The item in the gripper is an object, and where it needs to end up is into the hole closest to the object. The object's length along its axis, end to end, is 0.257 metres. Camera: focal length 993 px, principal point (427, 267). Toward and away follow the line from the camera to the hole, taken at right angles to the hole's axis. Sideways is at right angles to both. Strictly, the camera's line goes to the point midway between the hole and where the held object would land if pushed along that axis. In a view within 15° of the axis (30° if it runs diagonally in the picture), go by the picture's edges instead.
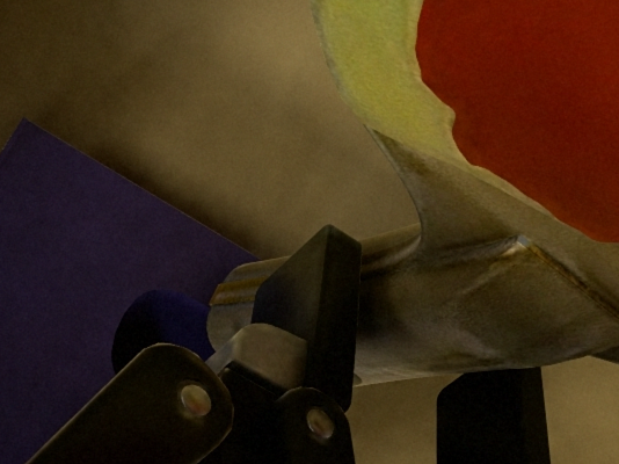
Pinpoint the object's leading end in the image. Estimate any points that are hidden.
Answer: (272, 331)
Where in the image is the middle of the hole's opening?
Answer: (193, 361)
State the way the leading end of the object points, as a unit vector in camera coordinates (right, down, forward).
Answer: [-0.60, 0.13, 0.79]
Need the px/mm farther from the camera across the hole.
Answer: 3.9
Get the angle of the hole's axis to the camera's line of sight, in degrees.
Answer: 31 degrees
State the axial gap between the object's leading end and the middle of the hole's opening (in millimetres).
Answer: 11 mm
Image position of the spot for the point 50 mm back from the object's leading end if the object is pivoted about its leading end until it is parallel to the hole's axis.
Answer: (400, 244)
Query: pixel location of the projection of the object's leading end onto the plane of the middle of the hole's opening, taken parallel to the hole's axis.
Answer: (249, 347)
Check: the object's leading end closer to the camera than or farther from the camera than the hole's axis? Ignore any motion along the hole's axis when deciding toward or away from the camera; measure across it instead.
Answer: farther
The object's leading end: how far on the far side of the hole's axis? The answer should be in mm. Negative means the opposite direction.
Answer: 14
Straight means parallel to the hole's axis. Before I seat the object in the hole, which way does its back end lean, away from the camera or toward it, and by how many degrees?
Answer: Toward the camera, by 10 degrees.
